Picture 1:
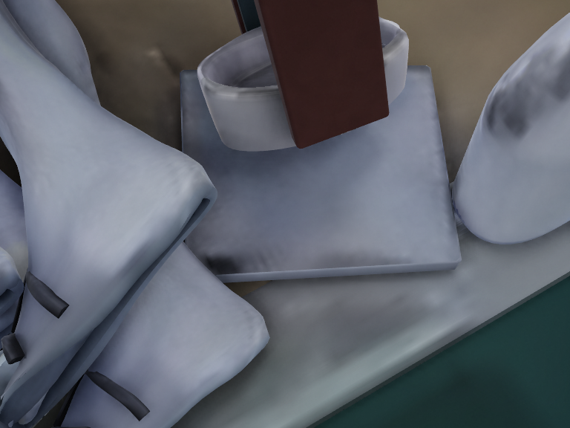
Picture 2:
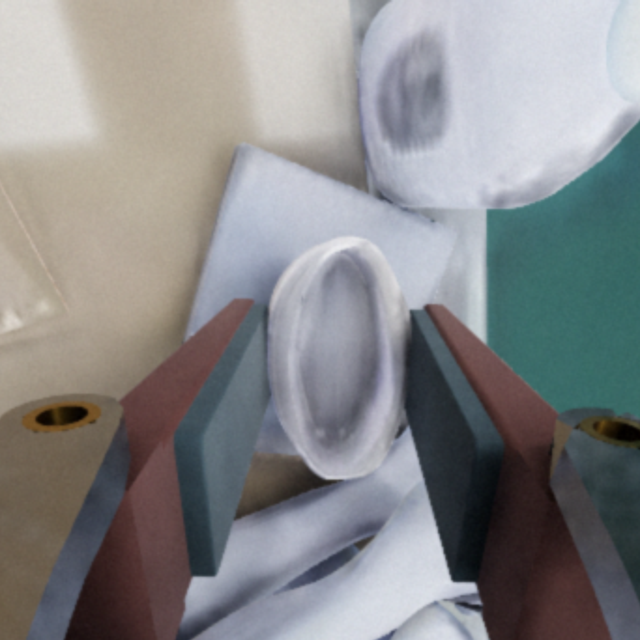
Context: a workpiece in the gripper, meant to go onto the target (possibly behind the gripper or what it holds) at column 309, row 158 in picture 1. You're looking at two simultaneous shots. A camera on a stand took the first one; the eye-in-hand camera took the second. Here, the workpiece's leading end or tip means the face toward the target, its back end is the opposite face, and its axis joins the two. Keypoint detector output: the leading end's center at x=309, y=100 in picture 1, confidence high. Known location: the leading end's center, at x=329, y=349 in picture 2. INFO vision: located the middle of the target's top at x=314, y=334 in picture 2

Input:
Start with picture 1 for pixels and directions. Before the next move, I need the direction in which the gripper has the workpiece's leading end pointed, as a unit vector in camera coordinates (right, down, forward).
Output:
[0.13, 0.58, 0.80]

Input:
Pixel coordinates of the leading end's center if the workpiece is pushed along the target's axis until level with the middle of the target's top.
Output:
x=309, y=144

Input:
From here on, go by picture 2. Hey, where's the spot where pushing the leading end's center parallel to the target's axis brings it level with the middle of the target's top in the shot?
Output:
x=299, y=329

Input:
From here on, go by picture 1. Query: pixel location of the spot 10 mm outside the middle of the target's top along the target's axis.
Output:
x=309, y=138

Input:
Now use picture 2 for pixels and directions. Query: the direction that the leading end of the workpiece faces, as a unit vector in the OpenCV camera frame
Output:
[-0.18, -0.43, 0.88]

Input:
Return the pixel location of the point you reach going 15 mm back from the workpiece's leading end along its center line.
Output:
x=341, y=369

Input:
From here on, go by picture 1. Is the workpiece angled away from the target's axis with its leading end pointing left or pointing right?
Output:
Right

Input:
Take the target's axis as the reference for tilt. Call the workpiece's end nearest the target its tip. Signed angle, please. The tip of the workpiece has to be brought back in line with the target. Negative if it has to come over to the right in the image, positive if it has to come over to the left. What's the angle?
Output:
5°

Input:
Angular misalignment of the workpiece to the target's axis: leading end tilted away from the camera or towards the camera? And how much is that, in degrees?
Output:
Towards, 11°

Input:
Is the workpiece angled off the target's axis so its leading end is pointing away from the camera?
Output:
No

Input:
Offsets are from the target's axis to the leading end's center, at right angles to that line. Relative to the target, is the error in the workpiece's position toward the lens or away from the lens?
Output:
Away from the lens

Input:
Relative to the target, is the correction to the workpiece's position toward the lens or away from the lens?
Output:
Toward the lens

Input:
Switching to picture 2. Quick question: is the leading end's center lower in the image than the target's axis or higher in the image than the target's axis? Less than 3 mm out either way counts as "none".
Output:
none

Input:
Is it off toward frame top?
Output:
Yes
